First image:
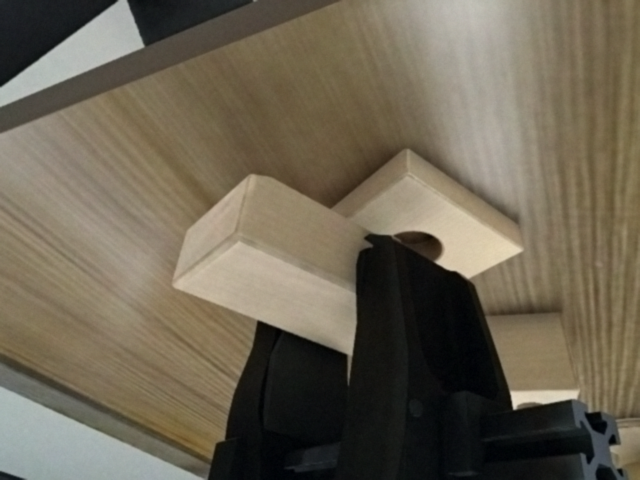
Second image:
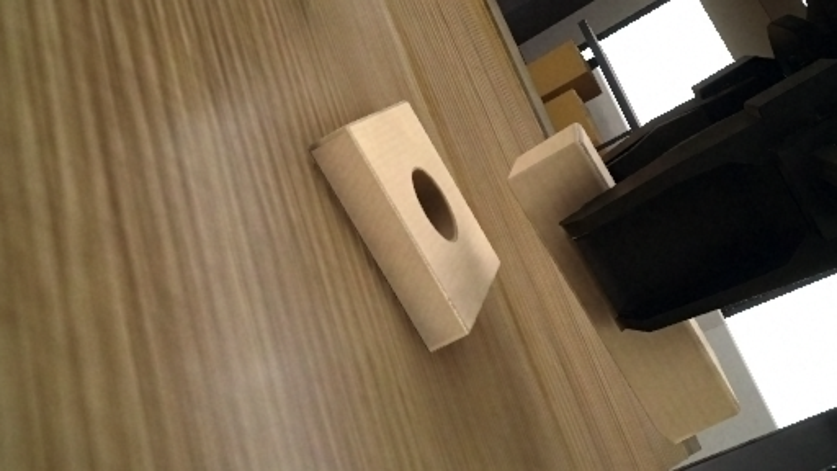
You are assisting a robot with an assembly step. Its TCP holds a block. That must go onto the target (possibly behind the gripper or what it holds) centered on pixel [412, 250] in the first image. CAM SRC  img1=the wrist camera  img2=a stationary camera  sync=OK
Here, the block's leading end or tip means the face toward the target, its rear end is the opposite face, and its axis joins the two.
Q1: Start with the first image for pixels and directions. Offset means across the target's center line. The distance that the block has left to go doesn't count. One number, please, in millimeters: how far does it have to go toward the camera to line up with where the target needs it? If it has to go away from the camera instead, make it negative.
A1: -22.8 mm
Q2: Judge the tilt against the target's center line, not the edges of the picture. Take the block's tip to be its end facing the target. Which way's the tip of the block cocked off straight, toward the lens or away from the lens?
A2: Toward
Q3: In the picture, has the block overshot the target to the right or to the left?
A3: It has overshot to the left.
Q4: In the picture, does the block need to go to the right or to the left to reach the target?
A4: It needs to go to the right.
